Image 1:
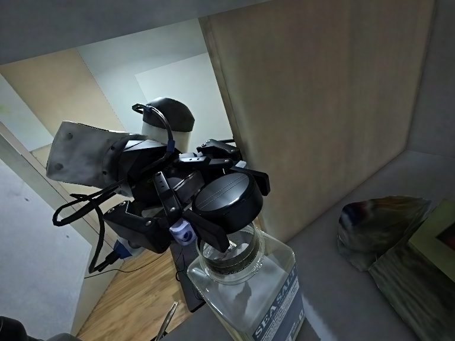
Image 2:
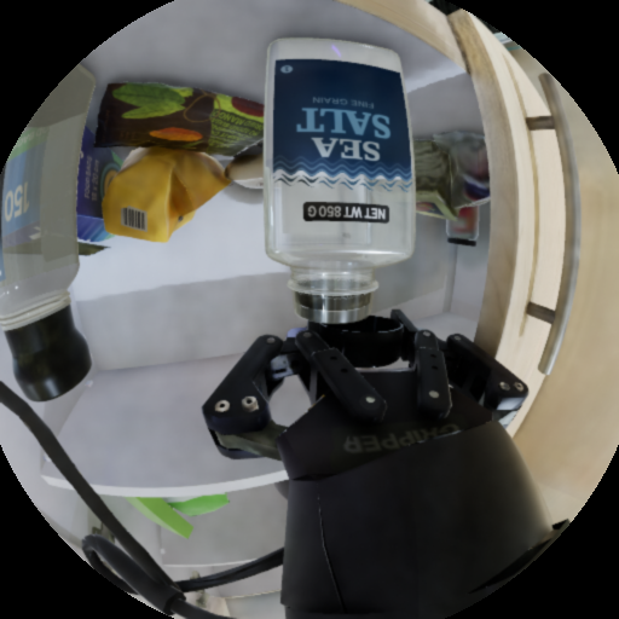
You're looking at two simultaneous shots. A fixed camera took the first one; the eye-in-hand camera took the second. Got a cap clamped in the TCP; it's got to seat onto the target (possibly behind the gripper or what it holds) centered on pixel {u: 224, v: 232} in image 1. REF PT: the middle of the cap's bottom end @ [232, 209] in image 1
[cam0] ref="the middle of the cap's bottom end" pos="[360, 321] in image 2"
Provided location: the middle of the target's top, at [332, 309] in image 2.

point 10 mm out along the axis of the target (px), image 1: [221, 224]
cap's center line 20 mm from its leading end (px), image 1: [221, 190]
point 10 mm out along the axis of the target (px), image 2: [332, 324]
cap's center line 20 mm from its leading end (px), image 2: [358, 351]
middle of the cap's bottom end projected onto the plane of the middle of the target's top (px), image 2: [361, 311]
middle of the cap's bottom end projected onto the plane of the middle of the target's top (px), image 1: [234, 215]
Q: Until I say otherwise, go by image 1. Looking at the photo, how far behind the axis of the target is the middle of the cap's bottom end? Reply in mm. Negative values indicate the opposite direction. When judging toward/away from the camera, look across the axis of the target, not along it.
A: 13
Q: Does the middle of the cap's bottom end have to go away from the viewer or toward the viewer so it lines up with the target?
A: toward
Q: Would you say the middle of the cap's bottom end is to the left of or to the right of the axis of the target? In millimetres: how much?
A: right, 13 mm
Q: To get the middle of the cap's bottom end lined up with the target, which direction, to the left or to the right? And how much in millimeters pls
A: left, 13 mm
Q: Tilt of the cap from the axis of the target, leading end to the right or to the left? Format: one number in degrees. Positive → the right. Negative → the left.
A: 7
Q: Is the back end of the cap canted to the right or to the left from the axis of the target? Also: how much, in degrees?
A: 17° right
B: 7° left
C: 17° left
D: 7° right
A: B
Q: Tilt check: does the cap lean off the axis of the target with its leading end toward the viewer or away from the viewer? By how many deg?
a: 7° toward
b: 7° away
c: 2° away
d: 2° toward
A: a
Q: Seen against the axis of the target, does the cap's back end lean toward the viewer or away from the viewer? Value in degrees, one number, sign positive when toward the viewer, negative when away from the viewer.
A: -7
